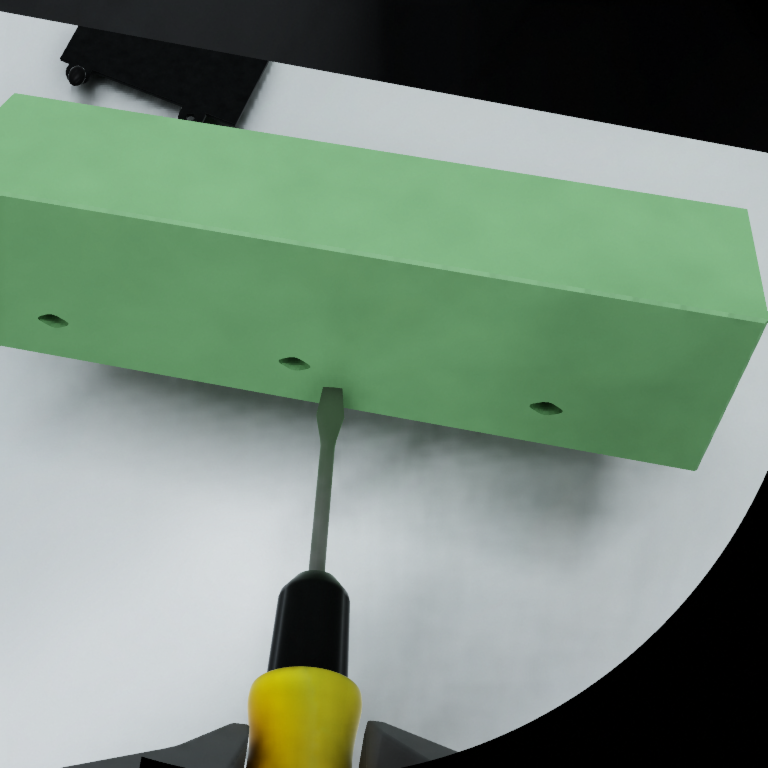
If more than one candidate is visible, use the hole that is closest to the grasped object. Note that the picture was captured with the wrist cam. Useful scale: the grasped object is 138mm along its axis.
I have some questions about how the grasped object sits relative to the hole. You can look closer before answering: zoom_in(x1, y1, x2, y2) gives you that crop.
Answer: zoom_in(240, 340, 400, 500)
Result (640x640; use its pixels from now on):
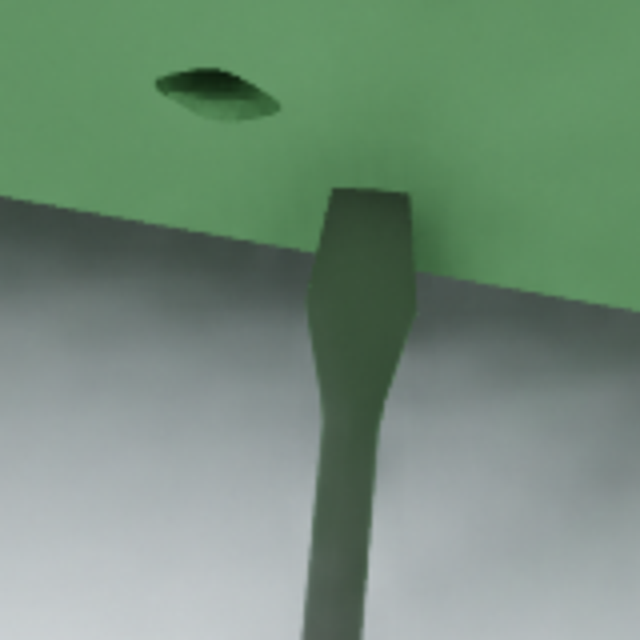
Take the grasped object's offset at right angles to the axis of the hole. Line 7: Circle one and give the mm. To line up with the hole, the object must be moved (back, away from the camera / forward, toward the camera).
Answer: Forward, toward the camera, 1 mm
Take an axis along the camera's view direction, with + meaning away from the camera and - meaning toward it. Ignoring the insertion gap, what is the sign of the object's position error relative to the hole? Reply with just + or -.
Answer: +
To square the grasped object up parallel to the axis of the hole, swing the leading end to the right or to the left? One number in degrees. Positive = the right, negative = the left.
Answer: 9
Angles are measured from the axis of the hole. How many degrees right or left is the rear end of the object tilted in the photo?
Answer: 9° right.
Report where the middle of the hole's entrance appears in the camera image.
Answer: [217, 95]
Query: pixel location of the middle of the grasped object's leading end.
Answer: [370, 192]
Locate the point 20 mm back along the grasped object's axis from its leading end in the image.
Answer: [344, 493]
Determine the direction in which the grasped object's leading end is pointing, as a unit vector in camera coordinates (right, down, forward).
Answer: [0.02, -0.71, 0.71]
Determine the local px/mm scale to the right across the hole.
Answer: 19.7
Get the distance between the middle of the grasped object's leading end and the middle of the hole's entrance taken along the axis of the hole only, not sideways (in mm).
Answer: 2 mm
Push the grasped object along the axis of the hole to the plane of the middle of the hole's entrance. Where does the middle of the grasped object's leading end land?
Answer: [378, 167]
